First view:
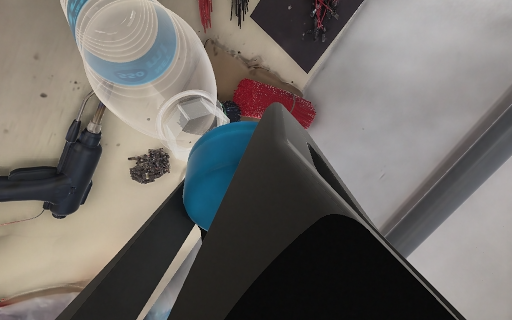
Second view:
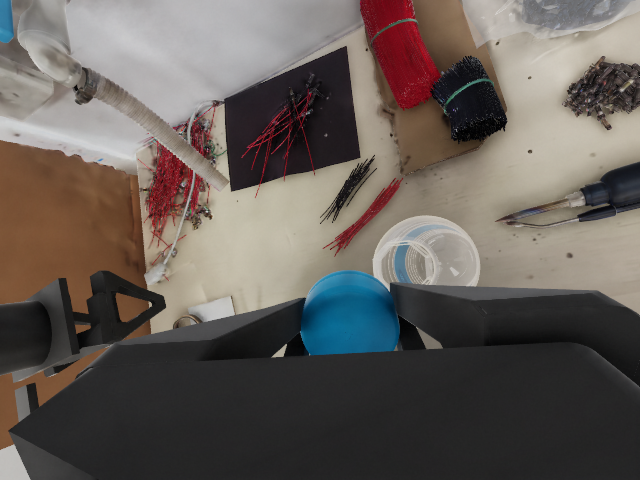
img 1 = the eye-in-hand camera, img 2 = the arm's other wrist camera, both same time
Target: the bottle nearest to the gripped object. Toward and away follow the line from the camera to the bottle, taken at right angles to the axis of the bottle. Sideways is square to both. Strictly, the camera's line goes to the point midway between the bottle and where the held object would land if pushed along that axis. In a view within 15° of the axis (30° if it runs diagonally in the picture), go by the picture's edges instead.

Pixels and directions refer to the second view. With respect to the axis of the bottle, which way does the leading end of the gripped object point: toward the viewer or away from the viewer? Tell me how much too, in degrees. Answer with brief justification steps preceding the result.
Leading end at x=349, y=311
10 mm back along its center line: x=349, y=326
If it were straight, that would be at x=338, y=316
The difference has a component of 6.1 px toward the viewer
At about 2.72 px/mm, that's 6.1 / 2.72 = 2.2 mm
Its back end leans asin(2.2 / 10) = 13° that way, so its leading end points away from the viewer
So: Away, 13 degrees
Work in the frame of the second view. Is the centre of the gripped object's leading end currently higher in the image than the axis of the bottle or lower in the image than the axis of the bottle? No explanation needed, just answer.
Lower
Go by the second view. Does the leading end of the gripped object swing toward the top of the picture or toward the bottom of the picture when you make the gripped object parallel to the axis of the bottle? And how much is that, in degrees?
Down, 25 degrees
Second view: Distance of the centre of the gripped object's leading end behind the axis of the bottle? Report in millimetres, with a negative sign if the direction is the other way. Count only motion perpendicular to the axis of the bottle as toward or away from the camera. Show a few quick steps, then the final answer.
The second view: leading end at x=349, y=311, bottle at x=399, y=268
The first view: leading end at x=245, y=166, bottle at x=203, y=139
Let g be the gap along the axis, d the offset away from the second view's camera, and s the offset downward in the second view
s ≈ 10.4 mm
In the second view it looks 20.4 mm out along the axis: 0.22 g + 0.96 d - 0.15 s = 20.4
In the first view it looks 13.4 mm out along the axis: 0.68 g - 0.44 d - 0.58 s = 13.4
Solving: g = 37.8 mm, d = 14.2 mm
So: 14.2
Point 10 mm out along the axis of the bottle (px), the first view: x=214, y=153
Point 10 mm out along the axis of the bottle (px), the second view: x=394, y=269
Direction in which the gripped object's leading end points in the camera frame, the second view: [0.08, -0.27, 0.96]
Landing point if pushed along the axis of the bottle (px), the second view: x=378, y=299
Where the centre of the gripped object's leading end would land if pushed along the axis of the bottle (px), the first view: x=194, y=104
